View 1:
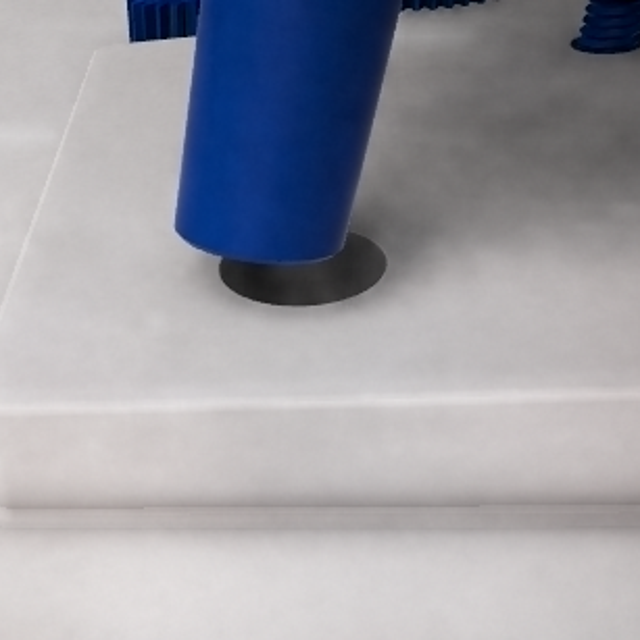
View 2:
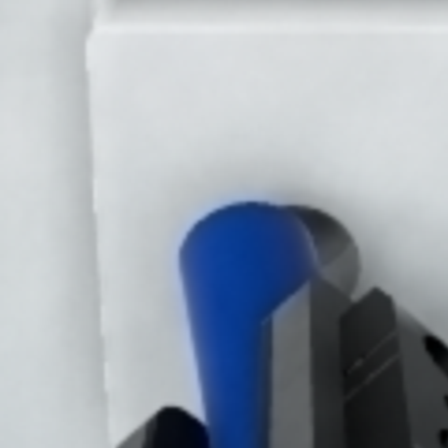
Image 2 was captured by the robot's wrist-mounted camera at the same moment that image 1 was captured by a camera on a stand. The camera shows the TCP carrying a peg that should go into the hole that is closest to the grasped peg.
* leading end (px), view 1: (257, 238)
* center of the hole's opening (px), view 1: (301, 263)
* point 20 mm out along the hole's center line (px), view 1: (314, 47)
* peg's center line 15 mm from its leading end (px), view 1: (289, 58)
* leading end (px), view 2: (245, 255)
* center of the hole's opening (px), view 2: (292, 267)
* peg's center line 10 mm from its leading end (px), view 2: (257, 307)
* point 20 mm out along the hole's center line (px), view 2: (291, 351)
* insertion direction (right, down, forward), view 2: [0.00, -0.35, 0.94]
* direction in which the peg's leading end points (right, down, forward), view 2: [-0.17, -0.49, 0.86]
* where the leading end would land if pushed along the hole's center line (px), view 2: (247, 233)
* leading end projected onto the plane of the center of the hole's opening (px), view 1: (256, 292)
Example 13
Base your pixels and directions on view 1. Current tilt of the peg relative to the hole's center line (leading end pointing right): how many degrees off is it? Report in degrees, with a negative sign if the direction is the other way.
-9
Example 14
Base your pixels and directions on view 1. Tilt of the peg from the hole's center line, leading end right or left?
left
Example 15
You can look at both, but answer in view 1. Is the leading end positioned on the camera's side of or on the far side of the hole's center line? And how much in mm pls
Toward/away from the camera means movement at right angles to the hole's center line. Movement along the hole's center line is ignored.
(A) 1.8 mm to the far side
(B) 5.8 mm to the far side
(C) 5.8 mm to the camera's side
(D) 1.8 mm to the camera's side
C
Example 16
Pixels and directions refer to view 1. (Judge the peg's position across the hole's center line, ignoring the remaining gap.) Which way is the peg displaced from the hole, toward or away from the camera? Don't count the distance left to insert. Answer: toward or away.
toward
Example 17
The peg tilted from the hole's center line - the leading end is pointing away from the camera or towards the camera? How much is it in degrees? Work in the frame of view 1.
towards, 10°
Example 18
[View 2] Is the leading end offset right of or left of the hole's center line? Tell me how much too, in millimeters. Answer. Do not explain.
left, 5.8 mm
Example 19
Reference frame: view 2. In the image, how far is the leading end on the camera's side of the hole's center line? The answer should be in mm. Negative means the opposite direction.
4.4
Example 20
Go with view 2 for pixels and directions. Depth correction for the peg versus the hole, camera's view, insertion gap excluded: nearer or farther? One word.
farther
